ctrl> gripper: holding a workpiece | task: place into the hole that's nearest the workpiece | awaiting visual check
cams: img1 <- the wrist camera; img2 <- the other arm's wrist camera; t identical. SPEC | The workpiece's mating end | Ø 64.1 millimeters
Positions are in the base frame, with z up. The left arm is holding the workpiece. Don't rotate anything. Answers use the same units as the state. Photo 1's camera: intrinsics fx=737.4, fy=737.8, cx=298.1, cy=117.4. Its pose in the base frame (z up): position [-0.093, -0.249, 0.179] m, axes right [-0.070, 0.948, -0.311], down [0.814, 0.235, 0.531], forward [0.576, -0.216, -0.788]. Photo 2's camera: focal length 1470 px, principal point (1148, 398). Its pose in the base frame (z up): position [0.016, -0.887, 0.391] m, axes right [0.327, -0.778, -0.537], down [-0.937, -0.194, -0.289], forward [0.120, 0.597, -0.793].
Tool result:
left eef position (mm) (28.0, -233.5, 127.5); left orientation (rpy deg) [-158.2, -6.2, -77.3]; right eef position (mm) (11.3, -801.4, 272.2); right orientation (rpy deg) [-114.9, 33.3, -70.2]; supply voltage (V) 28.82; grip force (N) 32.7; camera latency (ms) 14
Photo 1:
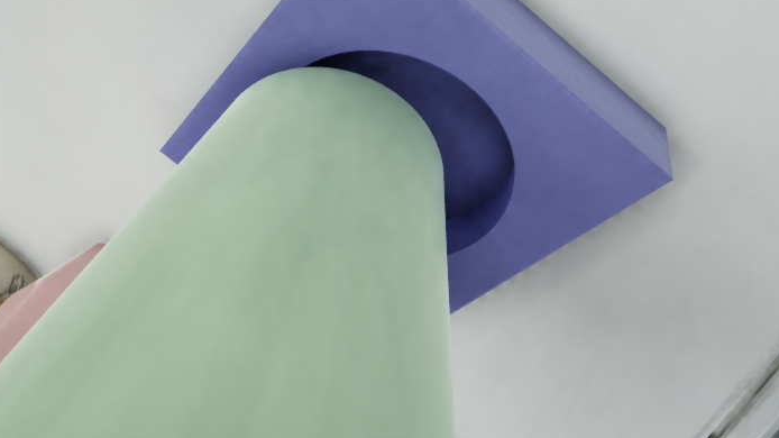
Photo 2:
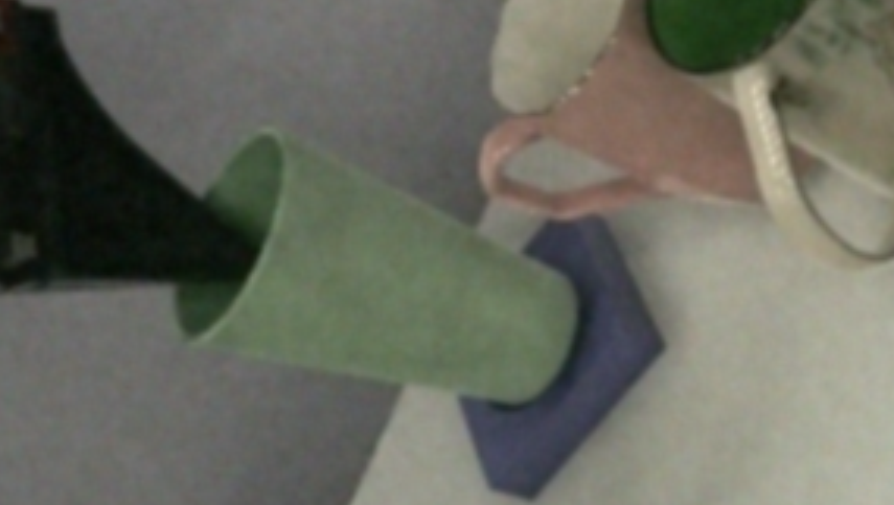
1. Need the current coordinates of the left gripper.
(28.0, -233.5, 127.5)

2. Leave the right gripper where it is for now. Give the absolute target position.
(11.3, -801.4, 272.2)
